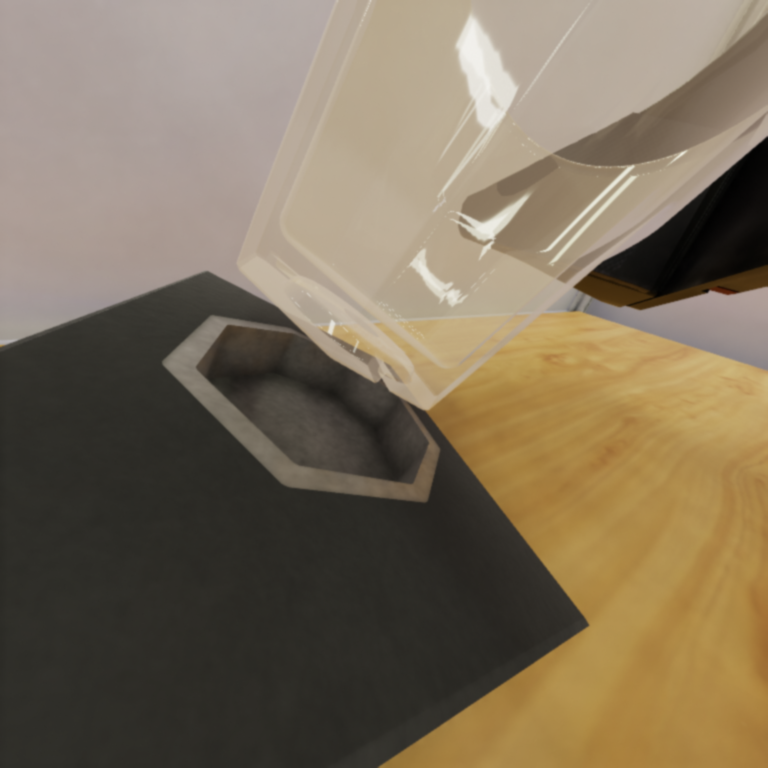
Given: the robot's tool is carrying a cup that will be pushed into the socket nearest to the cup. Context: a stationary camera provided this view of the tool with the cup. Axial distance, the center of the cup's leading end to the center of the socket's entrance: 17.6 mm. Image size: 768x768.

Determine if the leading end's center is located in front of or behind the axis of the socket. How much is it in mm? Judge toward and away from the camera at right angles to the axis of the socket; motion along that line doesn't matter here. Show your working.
Leading end at (354, 332), socket at (337, 388)
Gap along the axis ≈ 17.6 mm
Pushed straight in, it lands at (326, 379)
Its miss has a component of 3.0 px away from the viewer
Scale that way ≈ 1.23 px/mm
Offset = 3.0 / 1.23 = 2.4 mm
=> behind, 2.4 mm
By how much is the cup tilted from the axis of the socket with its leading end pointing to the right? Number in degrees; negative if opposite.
-6
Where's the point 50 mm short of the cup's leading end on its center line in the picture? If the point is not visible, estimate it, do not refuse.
(474, 172)
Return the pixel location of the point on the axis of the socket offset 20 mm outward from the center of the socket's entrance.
(370, 335)
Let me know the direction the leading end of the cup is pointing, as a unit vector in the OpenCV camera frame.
[-0.63, 0.73, 0.26]
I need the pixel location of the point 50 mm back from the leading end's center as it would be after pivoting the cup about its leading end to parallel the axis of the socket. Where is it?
(459, 157)
